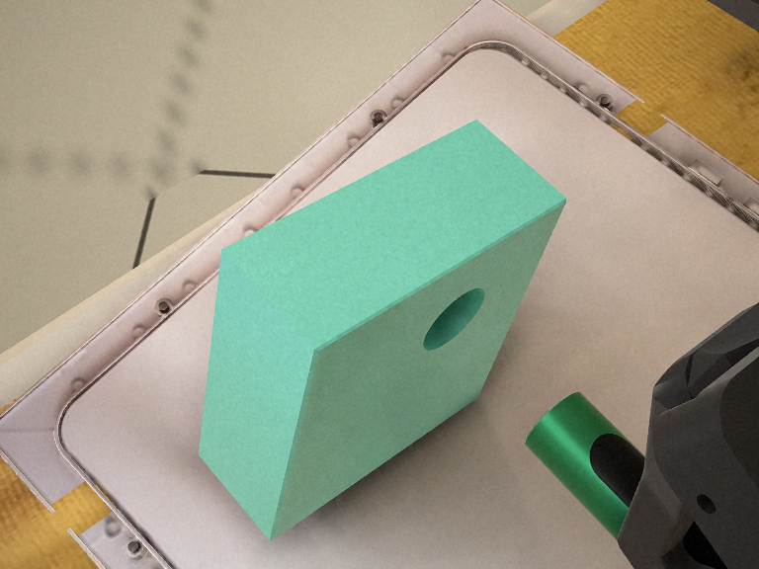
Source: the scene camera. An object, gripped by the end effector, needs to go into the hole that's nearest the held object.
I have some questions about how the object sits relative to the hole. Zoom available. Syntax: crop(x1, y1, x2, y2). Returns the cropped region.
crop(350, 210, 680, 540)
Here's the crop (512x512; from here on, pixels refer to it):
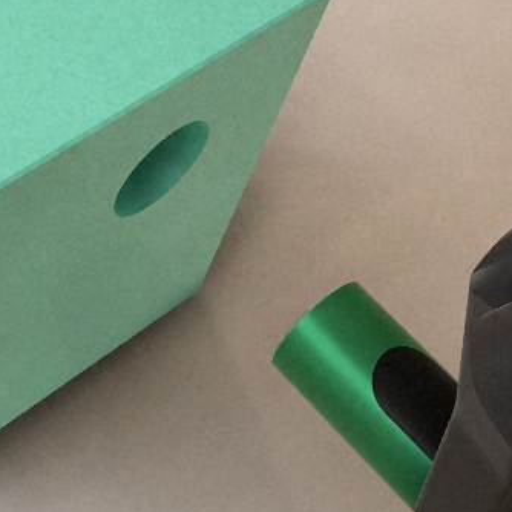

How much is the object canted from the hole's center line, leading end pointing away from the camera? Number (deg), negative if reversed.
+1

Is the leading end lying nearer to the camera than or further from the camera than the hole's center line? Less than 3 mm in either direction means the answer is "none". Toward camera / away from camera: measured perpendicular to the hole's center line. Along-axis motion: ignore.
nearer

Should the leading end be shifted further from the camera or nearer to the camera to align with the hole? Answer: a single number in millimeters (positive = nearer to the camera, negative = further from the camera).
-13
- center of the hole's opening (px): [162, 169]
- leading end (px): [311, 320]
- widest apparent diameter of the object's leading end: 119 px
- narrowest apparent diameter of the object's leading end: 27 px
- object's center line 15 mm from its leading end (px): [391, 401]
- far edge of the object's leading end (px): [321, 329]
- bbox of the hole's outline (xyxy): [113, 120, 209, 217]
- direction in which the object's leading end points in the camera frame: [-0.63, -0.66, 0.40]
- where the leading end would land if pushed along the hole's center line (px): [139, 150]
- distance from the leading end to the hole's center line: 13 mm
